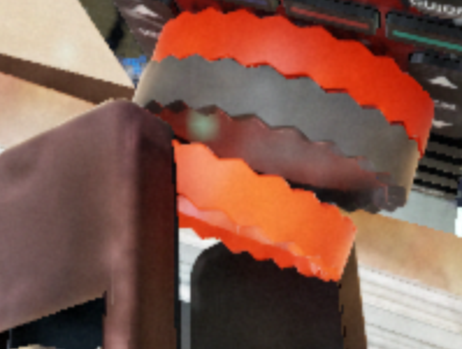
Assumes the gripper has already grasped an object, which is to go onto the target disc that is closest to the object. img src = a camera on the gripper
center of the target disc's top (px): (263, 164)
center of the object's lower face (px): (221, 174)
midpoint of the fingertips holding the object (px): (184, 189)
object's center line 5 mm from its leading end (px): (205, 215)
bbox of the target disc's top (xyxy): [125, 106, 404, 215]
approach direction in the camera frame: [0.30, -0.91, 0.28]
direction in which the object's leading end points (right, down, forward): [0.37, -0.91, 0.21]
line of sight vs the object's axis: 82 deg
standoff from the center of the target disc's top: 2 mm
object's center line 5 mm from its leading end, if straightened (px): (208, 216)
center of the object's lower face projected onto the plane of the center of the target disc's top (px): (228, 155)

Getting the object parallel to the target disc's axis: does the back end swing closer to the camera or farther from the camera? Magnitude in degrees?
4 deg closer

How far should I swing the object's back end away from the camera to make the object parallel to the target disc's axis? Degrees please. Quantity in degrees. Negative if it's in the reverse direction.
-4

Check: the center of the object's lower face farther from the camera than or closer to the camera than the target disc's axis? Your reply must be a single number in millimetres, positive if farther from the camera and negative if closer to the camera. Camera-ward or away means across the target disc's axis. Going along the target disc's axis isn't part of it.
1

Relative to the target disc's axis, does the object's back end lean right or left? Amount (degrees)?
4 deg left
